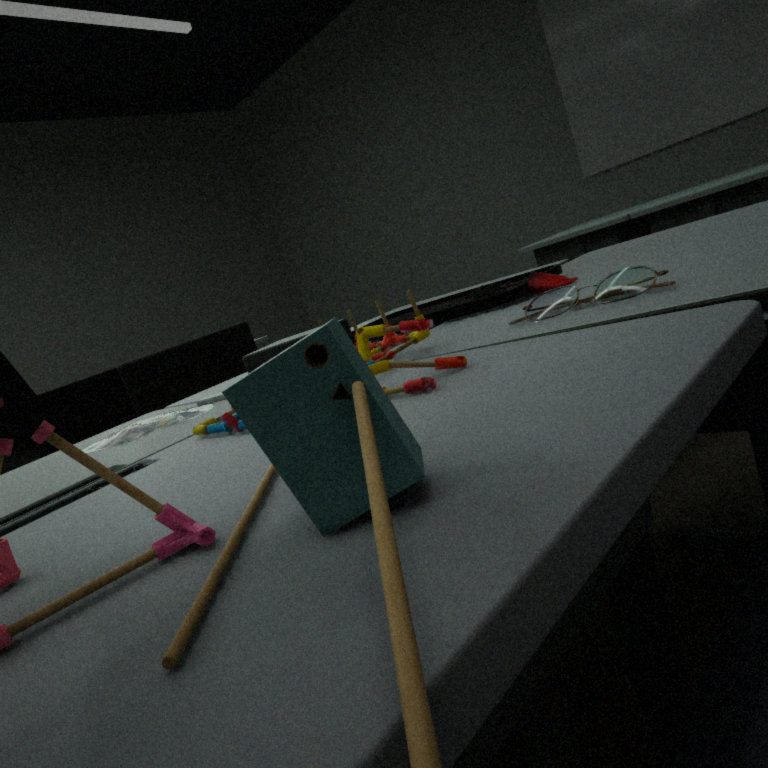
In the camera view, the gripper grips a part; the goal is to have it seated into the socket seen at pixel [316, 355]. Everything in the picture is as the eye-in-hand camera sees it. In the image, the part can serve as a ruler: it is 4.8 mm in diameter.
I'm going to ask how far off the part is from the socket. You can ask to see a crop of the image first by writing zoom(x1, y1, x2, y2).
zoom(240, 290, 430, 480)
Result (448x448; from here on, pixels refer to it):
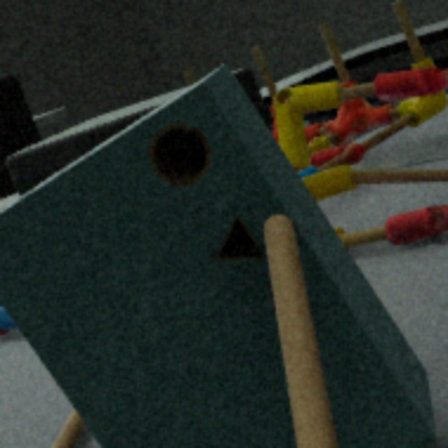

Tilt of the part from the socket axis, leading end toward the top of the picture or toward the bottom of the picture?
up

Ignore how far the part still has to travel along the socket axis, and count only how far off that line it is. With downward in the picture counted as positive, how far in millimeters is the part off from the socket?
+9.9 mm

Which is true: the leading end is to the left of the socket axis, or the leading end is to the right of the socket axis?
right

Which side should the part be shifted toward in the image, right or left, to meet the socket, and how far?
Left, 16.6 mm

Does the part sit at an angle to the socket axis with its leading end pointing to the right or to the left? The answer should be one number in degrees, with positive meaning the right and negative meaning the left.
-7.6

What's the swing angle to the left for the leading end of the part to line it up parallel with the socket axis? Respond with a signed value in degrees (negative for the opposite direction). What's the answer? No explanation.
-7.6

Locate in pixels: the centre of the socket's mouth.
(180, 154)

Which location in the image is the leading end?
(278, 227)

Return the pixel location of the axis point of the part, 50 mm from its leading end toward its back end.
(309, 399)

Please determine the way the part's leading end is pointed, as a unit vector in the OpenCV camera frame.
[-0.12, -0.42, 0.90]

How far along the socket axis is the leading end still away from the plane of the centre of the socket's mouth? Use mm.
Can't tell exactly when looking along the axis: about 0 to 19 mm. A side view would settle it.

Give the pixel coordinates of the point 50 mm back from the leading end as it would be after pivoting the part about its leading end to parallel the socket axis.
(253, 306)

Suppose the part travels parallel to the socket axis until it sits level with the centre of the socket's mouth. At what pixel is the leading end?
(282, 214)
